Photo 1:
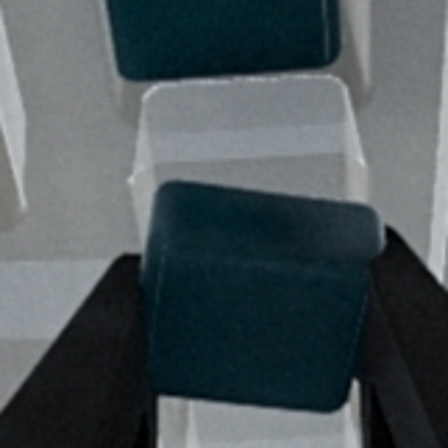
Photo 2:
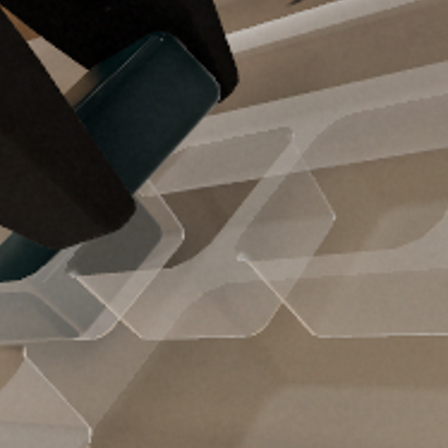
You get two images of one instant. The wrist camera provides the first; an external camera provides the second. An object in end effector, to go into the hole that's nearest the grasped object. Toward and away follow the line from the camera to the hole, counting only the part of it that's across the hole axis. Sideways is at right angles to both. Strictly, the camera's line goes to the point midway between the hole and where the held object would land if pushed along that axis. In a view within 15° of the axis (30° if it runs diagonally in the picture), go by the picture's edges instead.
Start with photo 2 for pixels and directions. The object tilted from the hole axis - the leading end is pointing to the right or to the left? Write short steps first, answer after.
Leading end at (136,167)
10 mm back along its center line: (66,101)
If it were straight, that would be at (77,94)
The difference has a component of 13.3 px to the left
At about 9.84 px/mm, that's 13.3 / 9.84 = 1.4 mm
Its back end leans asin(1.4 / 10) = 8° that way, so its leading end points to the right
So: right

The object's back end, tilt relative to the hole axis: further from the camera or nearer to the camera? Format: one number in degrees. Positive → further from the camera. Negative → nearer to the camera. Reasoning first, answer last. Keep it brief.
If it were straight, the object would be seen about 72° from end-on
It's seen about 79° from end-on
Its back end leans 79 - 72 = 7° further from the camera, so its leading end points nearer to the camera
So: 7

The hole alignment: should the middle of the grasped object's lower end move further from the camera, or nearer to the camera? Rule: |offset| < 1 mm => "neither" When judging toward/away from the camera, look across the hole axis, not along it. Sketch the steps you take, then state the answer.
Photo 2: leading end at (136,167), hole at (179,200)
Photo 1: leading end at (254,264), hole at (253,240)
Let g be the gap along the axis, d the offset away from photo 2's camera, and s the offset to the right in photo 2
s ≈ -1.5 mm
In photo 2 it looks 5.6 mm out along the axis: 0.93 g + 0.35 d = 5.6
In photo 1 it looks 2.3 mm out along the axis: 0.78 g - 0.53 d + 0.34 s = 2.3
Solving: g = 5.2 mm, d = 2.3 mm
So: nearer

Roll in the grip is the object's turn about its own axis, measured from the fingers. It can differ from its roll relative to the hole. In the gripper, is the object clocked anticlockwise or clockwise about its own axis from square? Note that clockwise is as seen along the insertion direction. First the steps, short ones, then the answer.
Across its leading end, its midline runs from (73,235) to (193,106)
Square in the fingers, that would run from (79,233) to (186,109)
So it's rolled about 9° clockwise
So: clockwise

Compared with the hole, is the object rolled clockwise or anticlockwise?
clockwise
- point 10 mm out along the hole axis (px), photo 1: (257,323)
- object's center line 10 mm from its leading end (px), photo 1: (252,341)
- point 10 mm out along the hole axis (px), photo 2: (124,129)
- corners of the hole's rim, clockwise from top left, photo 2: (170,151), (302,125), (191,264), (55,276)
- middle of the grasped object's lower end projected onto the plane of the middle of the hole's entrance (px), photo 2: (164,202)
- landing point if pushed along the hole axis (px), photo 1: (252,222)
